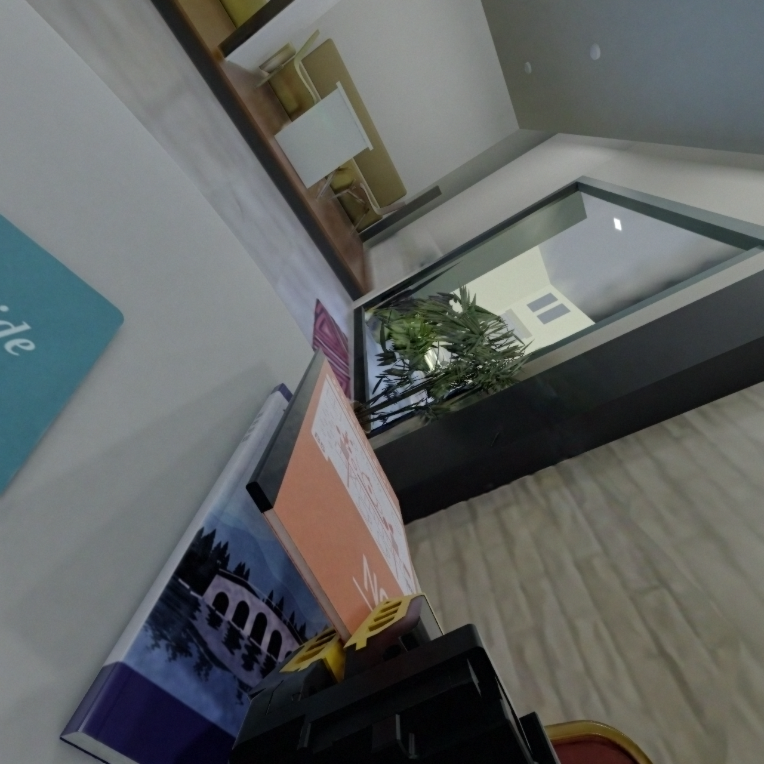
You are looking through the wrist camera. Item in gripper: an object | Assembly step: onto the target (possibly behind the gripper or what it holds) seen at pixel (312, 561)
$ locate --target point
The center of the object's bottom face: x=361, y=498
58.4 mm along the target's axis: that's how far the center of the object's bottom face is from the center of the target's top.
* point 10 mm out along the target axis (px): x=323, y=557
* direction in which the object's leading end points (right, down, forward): [-0.91, 0.42, 0.04]
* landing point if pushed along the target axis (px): x=292, y=527
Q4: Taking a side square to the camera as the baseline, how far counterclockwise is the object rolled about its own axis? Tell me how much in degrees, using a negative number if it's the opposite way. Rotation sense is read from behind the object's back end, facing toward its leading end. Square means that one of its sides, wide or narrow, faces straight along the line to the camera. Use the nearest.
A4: 29
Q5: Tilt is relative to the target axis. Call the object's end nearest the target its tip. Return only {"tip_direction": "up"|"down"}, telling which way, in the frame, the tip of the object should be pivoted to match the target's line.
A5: {"tip_direction": "up"}
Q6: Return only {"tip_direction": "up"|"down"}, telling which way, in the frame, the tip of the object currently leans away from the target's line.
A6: {"tip_direction": "down"}
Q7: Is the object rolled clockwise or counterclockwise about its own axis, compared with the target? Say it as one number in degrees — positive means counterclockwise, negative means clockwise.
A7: -8
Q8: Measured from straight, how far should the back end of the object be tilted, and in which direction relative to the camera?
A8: 13°, toward the camera
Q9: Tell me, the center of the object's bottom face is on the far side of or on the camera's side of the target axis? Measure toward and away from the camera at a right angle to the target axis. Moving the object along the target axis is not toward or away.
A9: camera's side
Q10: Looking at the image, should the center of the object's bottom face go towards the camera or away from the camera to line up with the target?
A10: away
